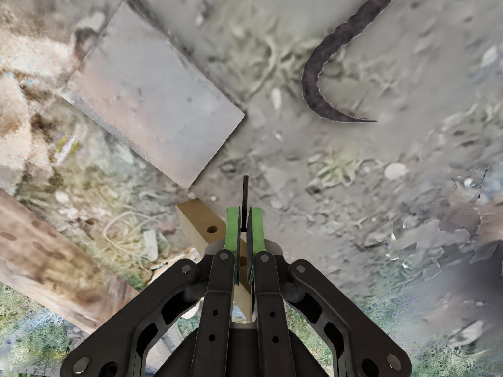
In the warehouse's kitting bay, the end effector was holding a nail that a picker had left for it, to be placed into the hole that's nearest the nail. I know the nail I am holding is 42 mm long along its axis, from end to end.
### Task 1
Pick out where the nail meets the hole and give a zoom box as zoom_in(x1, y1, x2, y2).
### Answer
zoom_in(210, 190, 310, 290)
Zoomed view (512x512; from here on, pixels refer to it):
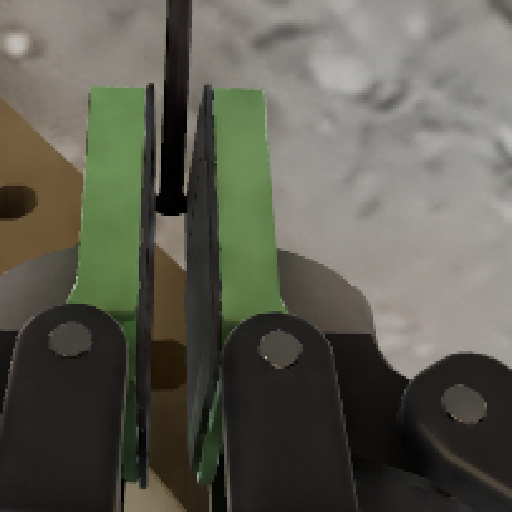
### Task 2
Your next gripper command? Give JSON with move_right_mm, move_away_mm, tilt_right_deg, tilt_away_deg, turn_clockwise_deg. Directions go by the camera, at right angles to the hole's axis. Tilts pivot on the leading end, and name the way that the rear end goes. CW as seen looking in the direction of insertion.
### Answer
{"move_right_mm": -2.3, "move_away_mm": 0.0, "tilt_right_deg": -4, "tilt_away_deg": -9, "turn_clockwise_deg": 0}
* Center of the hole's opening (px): (162, 364)
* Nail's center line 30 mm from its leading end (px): (179, 11)
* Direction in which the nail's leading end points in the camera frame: [-0.05, 0.95, 0.31]
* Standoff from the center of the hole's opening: 31.0 mm
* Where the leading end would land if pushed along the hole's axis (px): (177, 363)
